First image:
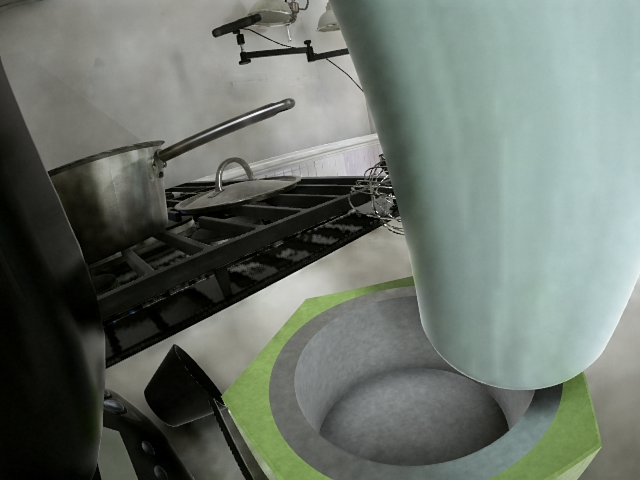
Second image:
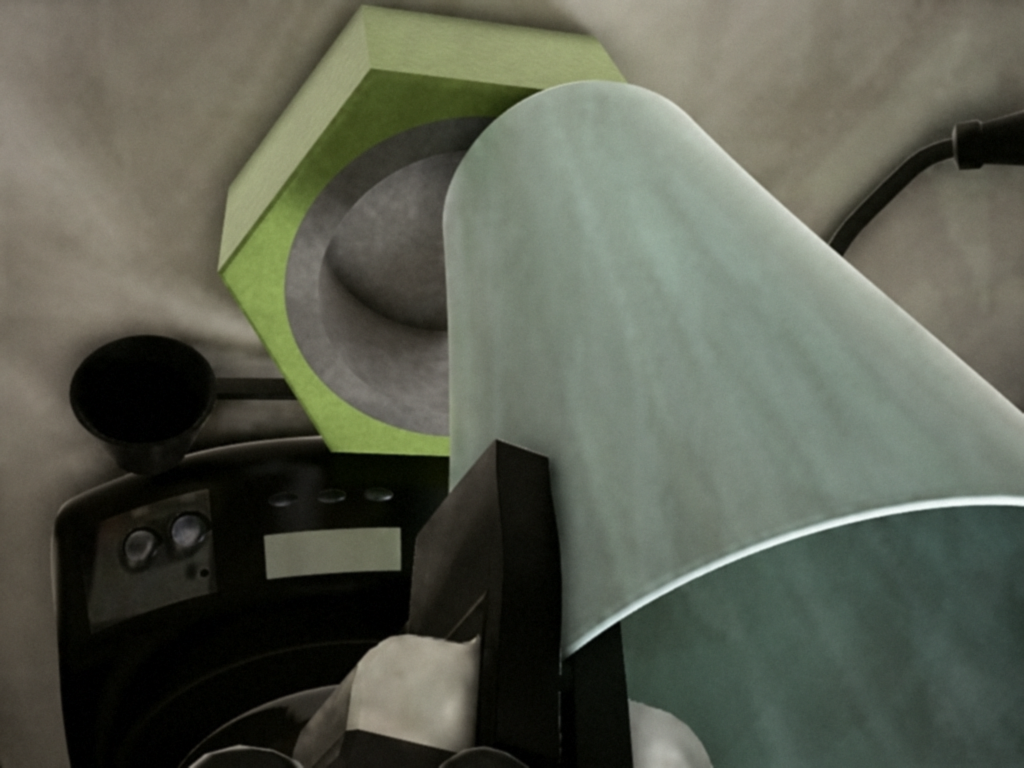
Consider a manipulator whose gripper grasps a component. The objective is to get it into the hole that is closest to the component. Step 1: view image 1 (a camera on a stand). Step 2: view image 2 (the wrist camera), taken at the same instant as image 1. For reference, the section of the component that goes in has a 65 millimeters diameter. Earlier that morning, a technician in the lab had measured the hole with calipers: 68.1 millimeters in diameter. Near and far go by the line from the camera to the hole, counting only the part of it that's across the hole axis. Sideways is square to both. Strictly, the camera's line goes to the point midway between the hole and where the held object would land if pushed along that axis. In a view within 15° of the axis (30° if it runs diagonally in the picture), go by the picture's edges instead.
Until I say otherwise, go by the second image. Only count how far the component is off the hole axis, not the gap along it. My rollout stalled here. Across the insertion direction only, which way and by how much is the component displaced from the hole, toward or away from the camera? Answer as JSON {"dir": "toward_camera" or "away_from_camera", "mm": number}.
{"dir": "toward_camera", "mm": 15.2}
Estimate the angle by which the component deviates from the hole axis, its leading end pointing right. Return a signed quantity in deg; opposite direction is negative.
0.0
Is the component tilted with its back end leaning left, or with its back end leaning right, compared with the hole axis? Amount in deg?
0.0°
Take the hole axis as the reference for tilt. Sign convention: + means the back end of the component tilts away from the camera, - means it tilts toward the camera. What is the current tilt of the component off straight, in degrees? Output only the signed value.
+4.6
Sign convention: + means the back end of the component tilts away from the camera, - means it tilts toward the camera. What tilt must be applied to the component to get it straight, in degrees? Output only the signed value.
-4.6
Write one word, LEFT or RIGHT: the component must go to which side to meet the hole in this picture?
LEFT
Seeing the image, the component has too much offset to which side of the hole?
The right
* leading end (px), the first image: [515, 316]
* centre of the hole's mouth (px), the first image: [415, 358]
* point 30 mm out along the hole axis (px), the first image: [412, 260]
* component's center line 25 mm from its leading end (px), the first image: [525, 239]
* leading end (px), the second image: [578, 204]
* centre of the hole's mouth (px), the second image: [472, 293]
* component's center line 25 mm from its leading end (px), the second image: [607, 271]
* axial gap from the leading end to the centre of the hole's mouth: 5.3 mm
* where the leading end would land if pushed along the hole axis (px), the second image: [572, 193]
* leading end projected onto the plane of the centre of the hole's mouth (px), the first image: [513, 331]
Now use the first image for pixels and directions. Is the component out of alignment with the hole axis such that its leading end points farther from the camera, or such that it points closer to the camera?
farther
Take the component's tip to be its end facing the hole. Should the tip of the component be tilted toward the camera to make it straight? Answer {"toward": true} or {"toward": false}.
{"toward": true}
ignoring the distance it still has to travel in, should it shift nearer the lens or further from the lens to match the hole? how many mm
nearer the lens, 14.9 mm
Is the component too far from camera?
Yes
